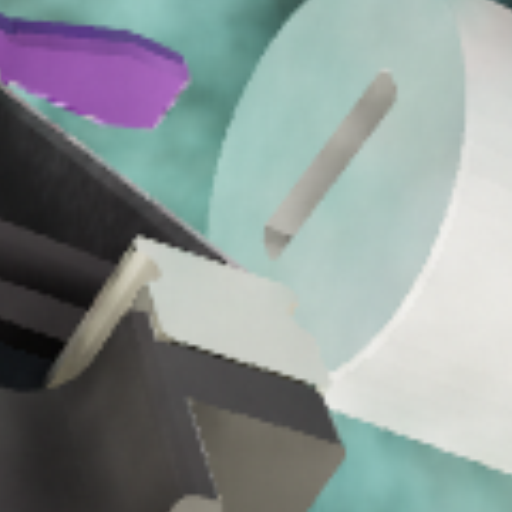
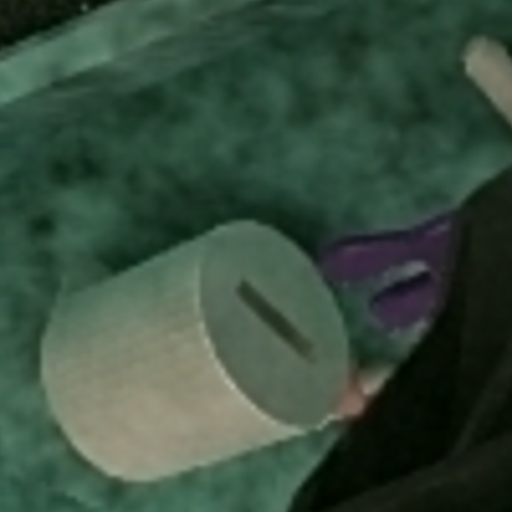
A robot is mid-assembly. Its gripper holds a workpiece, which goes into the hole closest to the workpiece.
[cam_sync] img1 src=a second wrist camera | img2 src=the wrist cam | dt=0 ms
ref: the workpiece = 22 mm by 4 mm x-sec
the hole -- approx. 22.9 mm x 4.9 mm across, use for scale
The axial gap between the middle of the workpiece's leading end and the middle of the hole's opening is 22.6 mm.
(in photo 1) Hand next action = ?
Twist the workpiece 3° clockwise, as seen from its back end. Shift the workpiece 6.1 mm up in the image and 3.0 mm farther from the camera. Then push it straight in.
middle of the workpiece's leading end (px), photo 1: (129, 155)
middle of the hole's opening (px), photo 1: (328, 165)
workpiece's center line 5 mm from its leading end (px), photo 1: (84, 135)
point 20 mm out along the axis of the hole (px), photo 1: (161, 96)
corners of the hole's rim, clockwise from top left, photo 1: (385, 63), (400, 95), (271, 266), (259, 231)
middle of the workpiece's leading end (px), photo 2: (352, 294)
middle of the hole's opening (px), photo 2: (278, 323)
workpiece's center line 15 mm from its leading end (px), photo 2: (422, 264)
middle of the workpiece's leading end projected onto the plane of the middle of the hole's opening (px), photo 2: (258, 332)
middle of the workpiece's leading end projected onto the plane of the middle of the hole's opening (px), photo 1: (323, 232)
